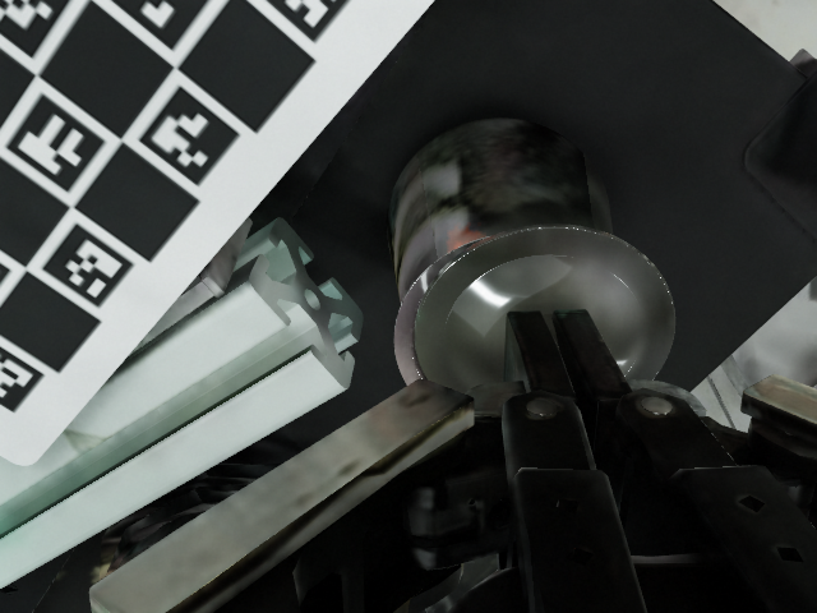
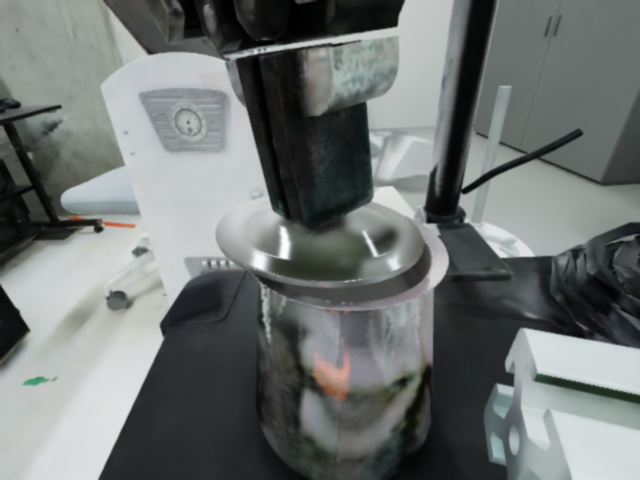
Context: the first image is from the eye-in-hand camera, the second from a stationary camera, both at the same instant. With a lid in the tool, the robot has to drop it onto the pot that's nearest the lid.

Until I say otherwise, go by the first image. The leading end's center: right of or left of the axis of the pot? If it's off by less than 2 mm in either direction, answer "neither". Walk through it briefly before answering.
Leading end at (542, 333), pot at (516, 344)
Gap along the axis ≈ 3.6 mm
Pushed straight on, it lands at (540, 325)
Its miss has a component of 26.9 px right
Scale that way ≈ 4.56 px/mm
Offset = 26.9 / 4.56 = 5.9 mm
=> Right
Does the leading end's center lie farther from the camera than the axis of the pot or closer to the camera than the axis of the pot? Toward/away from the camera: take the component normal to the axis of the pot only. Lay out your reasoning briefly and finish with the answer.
The first image: leading end at (542, 333), pot at (516, 344)
The second image: leading end at (319, 230), pot at (345, 242)
Let g be the gap along the axis, d the offset away from the first image's camera, and s the offset to the right in the first image
s ≈ 5.9 mm
In the first image it looks -1.4 mm out along the axis: 0.54 g + 0.84 d - 0.02 s = -1.4
In the second image it looks 3.2 mm out along the axis: 0.86 g + 0.41 d + 0.3 s = 3.2
Solving: g = 3.4 mm, d = -3.7 mm
=> Closer
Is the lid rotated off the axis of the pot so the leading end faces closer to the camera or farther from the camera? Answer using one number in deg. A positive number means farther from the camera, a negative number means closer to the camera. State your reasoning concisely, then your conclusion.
If it were straight, the lid would be seen about 32° from end-on
It's seen about 38° from end-on
Its tail end leans 38 - 32 = 6° farther from the camera, so its leading end points closer to the camera
=> -6
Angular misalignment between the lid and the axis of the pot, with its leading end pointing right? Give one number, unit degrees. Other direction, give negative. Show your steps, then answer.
Leading end at (542, 333)
10 mm back along its center line: (547, 363)
If it were straight, that would be at (547, 359)
The difference has a component of 1.0 px left
At about 4.92 px/mm, that's 1.0 / 4.92 = 0.2 mm
Its tail end leans asin(0.2 / 10) = 1° that way, so its leading end points right
=> +1
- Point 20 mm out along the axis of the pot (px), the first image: (524, 397)
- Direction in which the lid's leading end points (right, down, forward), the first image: [0.03, -0.58, 0.82]
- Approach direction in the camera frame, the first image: [0.04, -0.50, 0.87]
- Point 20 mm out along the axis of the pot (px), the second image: (346, 173)
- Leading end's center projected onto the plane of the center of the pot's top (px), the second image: (320, 241)
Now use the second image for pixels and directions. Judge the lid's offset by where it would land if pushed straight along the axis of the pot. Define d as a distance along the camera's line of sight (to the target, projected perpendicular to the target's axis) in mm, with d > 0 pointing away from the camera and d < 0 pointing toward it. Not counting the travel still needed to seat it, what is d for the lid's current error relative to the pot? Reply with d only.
0.7
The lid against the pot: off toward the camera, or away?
away
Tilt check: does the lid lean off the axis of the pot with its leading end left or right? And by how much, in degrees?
Left, 4 degrees
